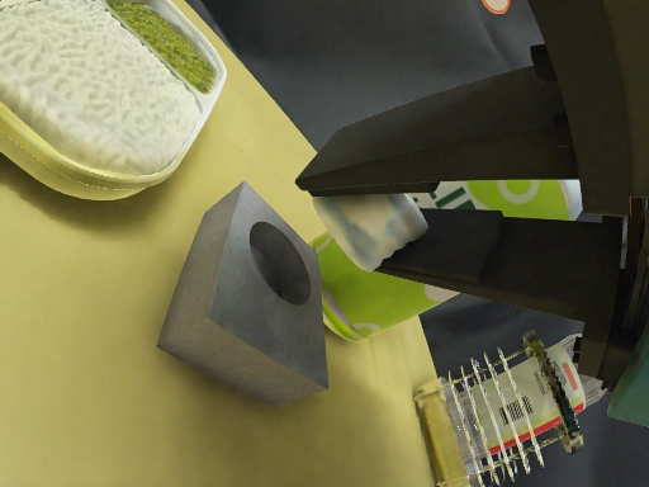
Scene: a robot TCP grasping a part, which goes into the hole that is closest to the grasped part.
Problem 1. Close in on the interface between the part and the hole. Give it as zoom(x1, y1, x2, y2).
zoom(170, 130, 450, 410)
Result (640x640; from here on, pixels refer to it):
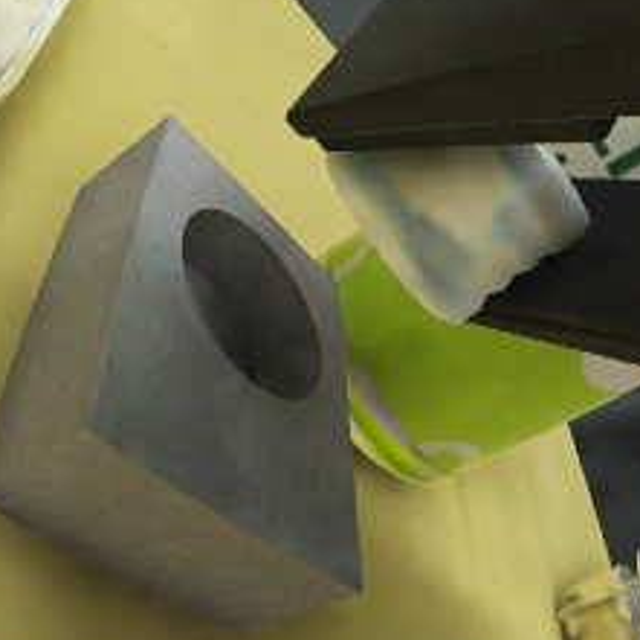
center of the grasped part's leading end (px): [387, 237]
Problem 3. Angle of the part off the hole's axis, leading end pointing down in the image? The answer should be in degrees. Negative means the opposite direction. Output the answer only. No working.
5
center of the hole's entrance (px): [257, 301]
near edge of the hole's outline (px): [208, 330]
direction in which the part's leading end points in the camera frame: [-0.79, 0.58, 0.20]
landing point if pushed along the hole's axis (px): [253, 318]
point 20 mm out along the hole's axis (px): [369, 233]
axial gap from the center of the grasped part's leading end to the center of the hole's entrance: 22.9 mm
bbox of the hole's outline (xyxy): [181, 208, 321, 400]
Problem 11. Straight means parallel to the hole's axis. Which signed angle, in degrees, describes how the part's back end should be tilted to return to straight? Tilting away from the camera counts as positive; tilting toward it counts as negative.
-7°
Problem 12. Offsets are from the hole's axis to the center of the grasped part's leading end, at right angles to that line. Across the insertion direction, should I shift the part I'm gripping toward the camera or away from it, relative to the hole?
I should shift it away from the camera.
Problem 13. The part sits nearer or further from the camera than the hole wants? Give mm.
Nearer, 3.6 mm.
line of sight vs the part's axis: 82°
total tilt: 9°
